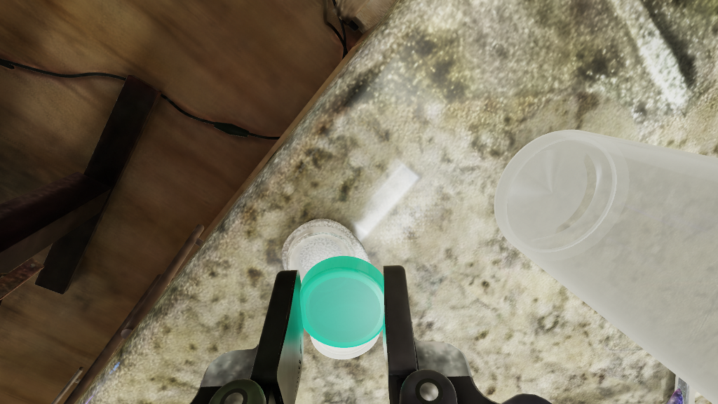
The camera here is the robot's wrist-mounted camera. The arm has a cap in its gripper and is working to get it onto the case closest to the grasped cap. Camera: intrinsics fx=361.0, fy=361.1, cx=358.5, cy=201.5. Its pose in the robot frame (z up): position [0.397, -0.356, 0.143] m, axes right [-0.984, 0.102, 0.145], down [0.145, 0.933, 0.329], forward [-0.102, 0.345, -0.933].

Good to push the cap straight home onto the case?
No. Tilt the cap's rear end 9 deg right and 3 deg away from the camera, pivoting on its leading end. Move the cap 6.5 mm left and 1.7 mm towards the camera. Then push it straight on.
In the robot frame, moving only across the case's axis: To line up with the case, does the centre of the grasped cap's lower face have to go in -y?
yes
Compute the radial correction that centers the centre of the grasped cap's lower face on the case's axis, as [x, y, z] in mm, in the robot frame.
[6.5, -1.7, 0.0]
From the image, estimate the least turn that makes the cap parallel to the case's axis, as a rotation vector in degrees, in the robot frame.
[-3, -9, 0]
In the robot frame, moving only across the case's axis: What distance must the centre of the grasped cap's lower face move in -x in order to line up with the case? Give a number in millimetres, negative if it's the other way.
-6.5
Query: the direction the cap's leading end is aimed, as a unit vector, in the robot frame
[-0.15, 0.06, -0.99]
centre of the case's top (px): (321, 263)
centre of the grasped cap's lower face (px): (344, 296)
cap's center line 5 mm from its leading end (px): (343, 304)
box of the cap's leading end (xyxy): [299, 255, 389, 334]
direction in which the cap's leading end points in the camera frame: [0.01, -0.30, 0.96]
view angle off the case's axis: 29 deg
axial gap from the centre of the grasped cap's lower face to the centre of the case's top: 22.4 mm
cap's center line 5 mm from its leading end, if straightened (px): (345, 304)
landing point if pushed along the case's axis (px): (338, 264)
